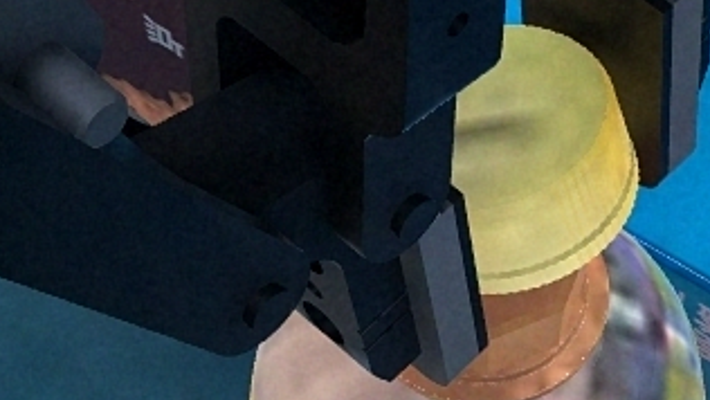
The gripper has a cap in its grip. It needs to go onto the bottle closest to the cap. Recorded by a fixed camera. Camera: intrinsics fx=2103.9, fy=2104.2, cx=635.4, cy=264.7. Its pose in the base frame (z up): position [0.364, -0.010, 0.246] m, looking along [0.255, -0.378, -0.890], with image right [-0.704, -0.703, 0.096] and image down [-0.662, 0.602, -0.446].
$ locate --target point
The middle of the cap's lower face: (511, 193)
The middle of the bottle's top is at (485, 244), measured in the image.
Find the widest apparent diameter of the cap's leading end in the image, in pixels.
260 px
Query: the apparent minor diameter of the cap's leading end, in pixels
189 px
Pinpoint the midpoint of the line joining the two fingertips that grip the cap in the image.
(506, 196)
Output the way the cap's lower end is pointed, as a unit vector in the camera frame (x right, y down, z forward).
[0.17, 0.62, 0.76]
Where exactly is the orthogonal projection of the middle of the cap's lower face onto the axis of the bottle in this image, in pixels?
(488, 214)
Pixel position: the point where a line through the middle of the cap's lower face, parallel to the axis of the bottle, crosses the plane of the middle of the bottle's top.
(508, 224)
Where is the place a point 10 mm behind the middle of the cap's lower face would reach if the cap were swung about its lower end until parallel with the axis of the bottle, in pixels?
(515, 151)
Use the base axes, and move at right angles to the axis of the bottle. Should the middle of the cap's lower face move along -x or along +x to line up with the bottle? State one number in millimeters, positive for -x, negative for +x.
0.2
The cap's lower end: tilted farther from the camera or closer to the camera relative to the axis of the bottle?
closer
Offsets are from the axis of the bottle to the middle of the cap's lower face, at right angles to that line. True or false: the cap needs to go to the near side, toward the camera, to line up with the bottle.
True
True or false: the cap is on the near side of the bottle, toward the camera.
False
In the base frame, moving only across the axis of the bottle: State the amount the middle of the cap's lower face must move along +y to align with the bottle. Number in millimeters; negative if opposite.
4.0
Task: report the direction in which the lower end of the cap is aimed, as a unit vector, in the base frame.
[-0.34, -0.03, -0.94]
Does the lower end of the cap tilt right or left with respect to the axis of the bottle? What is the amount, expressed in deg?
right, 16 deg
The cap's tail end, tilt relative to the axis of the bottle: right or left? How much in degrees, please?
left, 16 deg
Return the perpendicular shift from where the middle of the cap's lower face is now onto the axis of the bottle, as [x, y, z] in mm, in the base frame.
[-0.2, 4.0, 0.0]
